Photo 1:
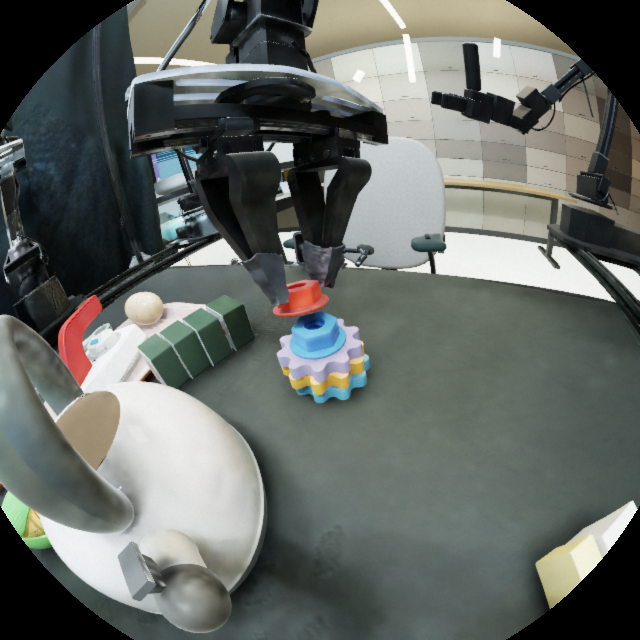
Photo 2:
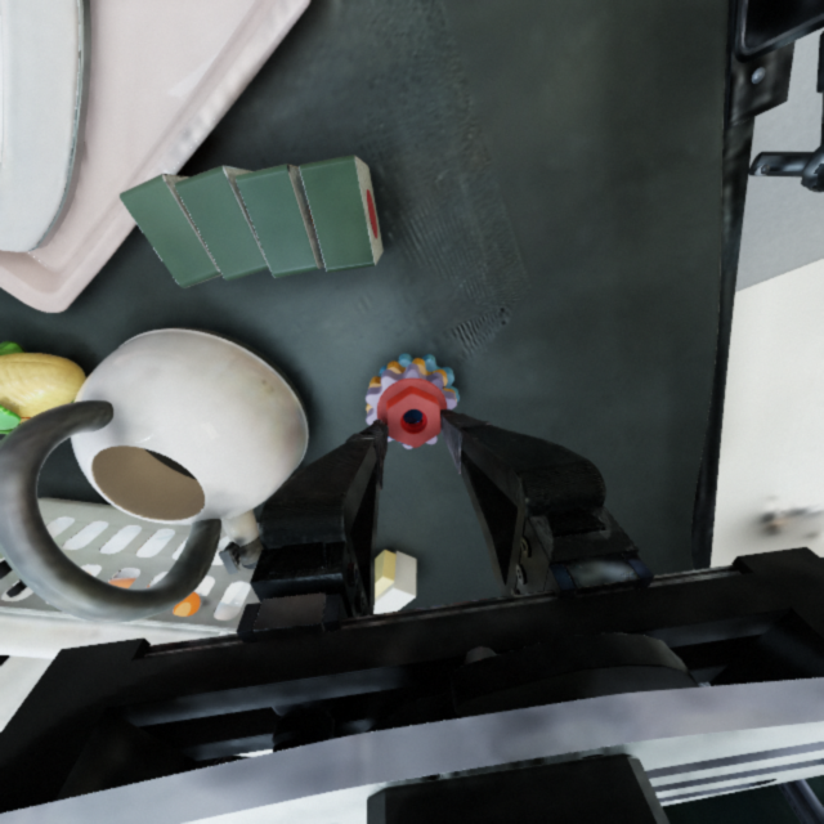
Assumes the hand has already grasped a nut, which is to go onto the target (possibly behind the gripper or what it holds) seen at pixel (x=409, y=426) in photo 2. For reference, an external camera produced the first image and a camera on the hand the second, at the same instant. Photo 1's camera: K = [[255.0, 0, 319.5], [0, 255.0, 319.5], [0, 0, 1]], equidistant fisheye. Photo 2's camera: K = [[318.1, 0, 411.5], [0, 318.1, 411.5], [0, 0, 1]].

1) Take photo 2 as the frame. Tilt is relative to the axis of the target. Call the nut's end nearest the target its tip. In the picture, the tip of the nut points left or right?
left

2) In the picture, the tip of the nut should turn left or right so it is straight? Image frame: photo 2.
right

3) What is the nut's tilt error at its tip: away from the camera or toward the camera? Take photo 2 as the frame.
The tip is off by 11° away from the camera.

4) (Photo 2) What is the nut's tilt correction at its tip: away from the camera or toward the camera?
The tip needs 11° toward the camera.

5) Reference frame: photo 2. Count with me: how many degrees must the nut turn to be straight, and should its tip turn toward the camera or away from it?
11 degrees, toward the camera.

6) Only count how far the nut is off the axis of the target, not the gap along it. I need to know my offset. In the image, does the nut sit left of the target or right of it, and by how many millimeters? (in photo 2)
Right of it, 1.2 mm

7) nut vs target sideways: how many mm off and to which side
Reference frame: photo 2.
1.2 mm, right

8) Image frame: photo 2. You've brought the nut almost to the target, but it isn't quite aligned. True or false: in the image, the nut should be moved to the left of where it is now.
True

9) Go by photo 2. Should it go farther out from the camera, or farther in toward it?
Farther out from the camera, 13.8 mm.
